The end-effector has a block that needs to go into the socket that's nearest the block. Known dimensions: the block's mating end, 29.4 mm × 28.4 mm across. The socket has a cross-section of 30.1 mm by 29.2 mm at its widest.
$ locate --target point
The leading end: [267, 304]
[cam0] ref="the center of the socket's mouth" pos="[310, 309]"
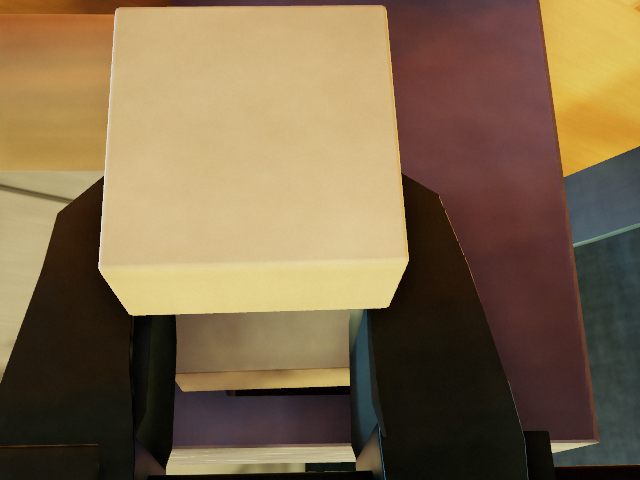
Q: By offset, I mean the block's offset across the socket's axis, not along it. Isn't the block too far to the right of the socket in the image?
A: No
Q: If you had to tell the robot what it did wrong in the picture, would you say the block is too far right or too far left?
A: I'd say it's too far left.
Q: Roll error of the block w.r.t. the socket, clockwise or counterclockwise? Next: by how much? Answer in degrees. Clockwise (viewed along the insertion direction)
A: 1° counterclockwise
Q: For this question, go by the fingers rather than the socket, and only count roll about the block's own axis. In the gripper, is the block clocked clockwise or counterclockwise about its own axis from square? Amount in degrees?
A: 1° counterclockwise
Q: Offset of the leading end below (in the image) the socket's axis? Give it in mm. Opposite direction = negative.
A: 0
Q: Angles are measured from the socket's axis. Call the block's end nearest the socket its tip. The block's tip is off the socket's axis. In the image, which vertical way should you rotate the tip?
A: Up
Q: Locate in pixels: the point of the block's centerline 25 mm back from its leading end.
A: [263, 254]
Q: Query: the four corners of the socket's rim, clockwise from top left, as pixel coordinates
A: [229, 230], [388, 229], [396, 394], [226, 396]
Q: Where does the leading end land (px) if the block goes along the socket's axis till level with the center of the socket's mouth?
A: [267, 310]
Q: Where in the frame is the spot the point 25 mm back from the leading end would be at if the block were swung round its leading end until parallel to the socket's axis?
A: [262, 258]
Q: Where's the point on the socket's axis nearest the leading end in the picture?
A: [311, 303]
